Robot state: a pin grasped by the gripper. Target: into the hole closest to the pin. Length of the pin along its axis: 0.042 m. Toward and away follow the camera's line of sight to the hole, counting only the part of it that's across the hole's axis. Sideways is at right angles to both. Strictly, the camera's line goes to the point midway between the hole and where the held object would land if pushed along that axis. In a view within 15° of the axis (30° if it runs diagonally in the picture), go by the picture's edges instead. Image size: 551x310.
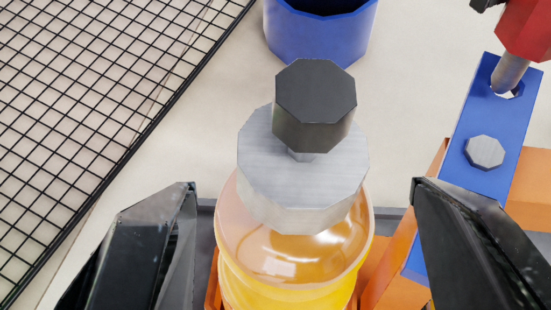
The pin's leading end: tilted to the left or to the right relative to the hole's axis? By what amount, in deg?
0°

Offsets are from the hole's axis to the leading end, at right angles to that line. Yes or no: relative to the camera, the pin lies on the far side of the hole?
No
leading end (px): (498, 88)
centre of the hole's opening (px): (506, 84)
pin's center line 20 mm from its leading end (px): (528, 39)
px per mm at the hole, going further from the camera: 2.6
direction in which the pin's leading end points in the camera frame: [-0.02, 0.51, 0.86]
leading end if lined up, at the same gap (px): (513, 73)
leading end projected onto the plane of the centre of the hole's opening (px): (491, 99)
